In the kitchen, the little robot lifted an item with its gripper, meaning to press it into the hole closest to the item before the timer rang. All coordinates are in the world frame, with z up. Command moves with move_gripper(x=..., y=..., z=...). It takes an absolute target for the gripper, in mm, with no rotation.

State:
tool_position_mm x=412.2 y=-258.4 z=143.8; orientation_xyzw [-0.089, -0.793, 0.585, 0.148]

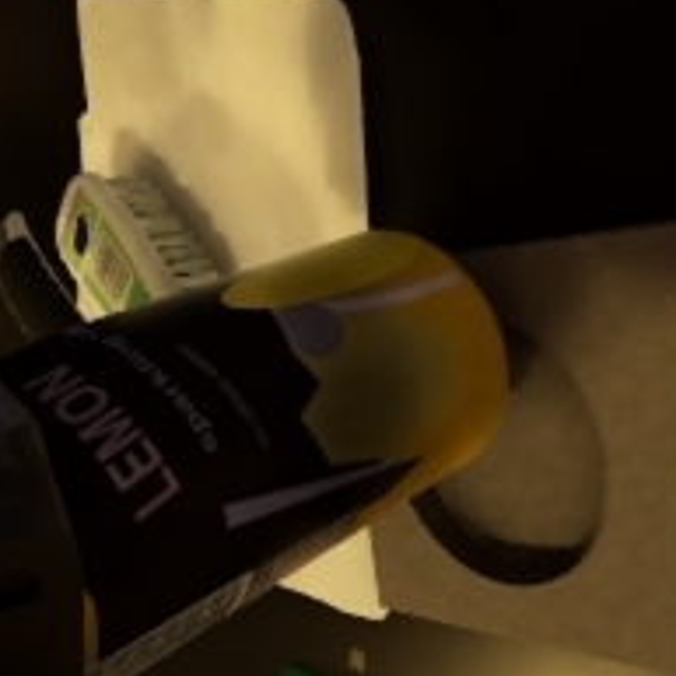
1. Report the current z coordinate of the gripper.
143.8
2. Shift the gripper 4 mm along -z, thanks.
move_gripper(x=412.2, y=-258.4, z=139.8)
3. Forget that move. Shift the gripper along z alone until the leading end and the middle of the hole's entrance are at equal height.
move_gripper(x=412.2, y=-258.4, z=139.3)
